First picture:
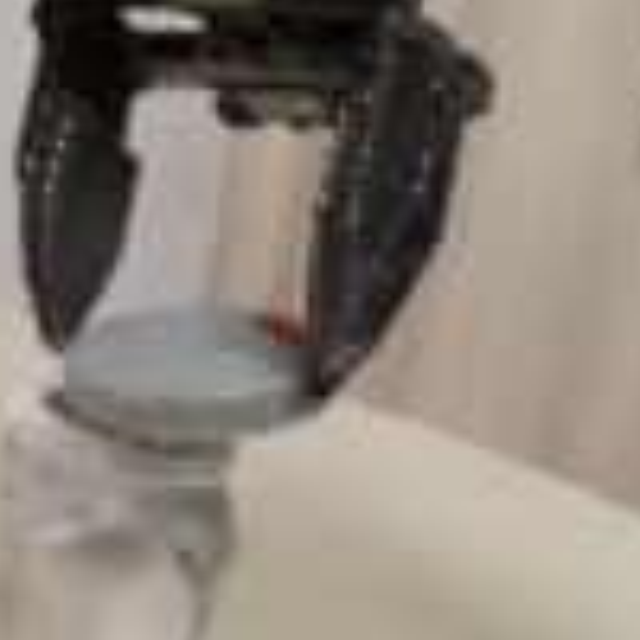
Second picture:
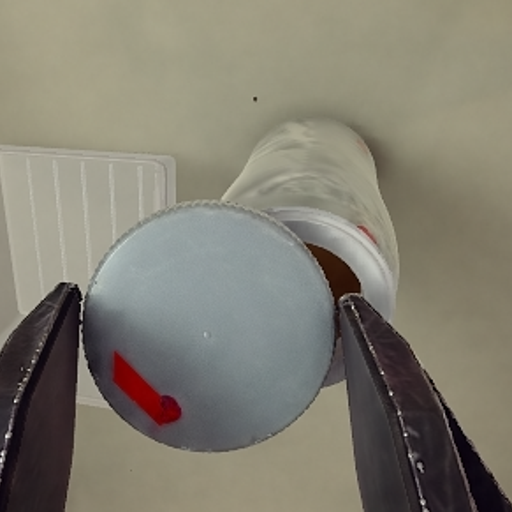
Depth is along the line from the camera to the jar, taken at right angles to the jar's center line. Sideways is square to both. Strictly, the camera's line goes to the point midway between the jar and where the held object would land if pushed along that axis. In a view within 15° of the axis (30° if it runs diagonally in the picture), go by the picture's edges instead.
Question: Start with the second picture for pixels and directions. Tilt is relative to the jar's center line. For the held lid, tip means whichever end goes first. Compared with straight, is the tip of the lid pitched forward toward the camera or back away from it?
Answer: The tip is pitched back away from the camera.
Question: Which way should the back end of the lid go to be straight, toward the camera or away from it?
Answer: Away from the camera, by 16°.
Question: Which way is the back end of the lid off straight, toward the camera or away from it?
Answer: Toward the camera, by 16°.
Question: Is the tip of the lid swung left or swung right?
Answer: It's swung left.
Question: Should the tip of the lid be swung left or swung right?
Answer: It should be swung right.
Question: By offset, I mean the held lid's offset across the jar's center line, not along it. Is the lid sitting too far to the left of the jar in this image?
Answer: Yes
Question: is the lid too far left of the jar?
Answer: yes
